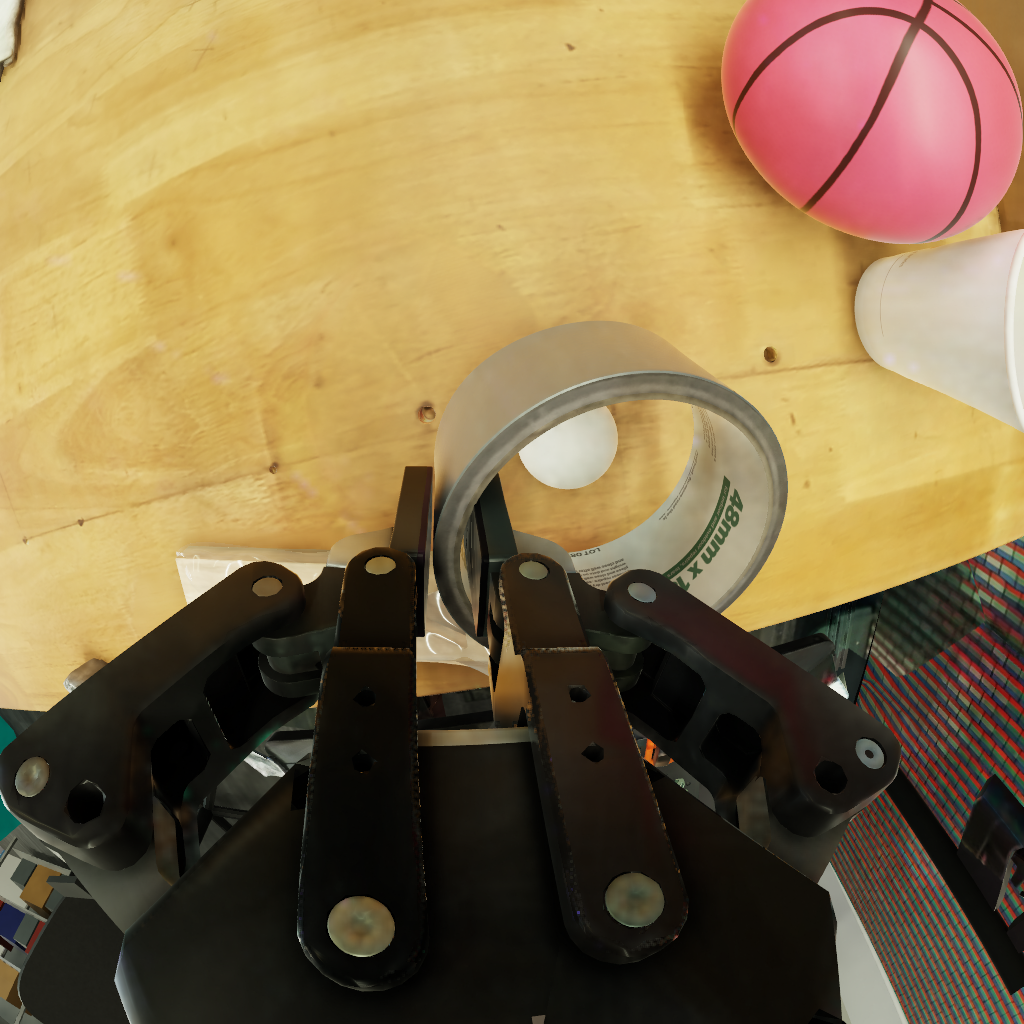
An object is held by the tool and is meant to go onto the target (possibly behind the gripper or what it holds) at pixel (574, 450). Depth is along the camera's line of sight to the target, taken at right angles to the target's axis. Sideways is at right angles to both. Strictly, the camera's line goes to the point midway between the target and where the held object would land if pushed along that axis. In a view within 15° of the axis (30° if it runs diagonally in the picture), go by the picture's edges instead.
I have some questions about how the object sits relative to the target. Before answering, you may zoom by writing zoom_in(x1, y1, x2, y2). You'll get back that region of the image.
zoom_in(370, 180, 810, 620)
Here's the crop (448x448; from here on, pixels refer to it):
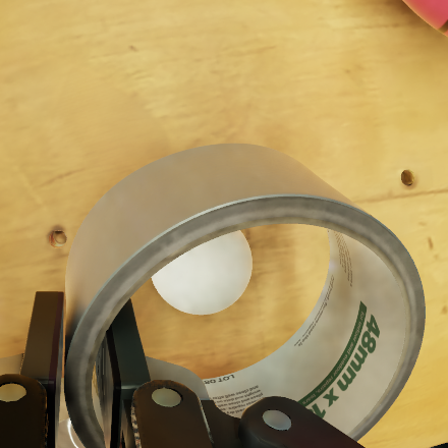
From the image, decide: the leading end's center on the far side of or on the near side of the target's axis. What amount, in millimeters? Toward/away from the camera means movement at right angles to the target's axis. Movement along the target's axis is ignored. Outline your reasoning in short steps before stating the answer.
Leading end at [214, 283], target at [207, 275]
Gap along the axis ≈ 20.5 mm
Pushed straight on, it lands at [205, 268]
Its miss has a component of 7.7 px to the near side
Scale that way ≈ 2.74 px/mm
Offset = 7.7 / 2.74 = 2.8 mm
So: 2.8 mm to the near side
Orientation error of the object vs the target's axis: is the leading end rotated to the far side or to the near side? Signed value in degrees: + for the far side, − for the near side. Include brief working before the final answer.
If it were straight, the object would be seen about 18° from end-on
It's seen about 32° from end-on
Its back end leans 32 - 18 = 14° to the far side, so its leading end points to the near side
So: -14
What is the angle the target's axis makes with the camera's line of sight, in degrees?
17
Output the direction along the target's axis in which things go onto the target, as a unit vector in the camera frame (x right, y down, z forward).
[-0.03, -0.36, 0.93]
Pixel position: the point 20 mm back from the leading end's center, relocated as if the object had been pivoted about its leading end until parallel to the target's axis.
[225, 303]
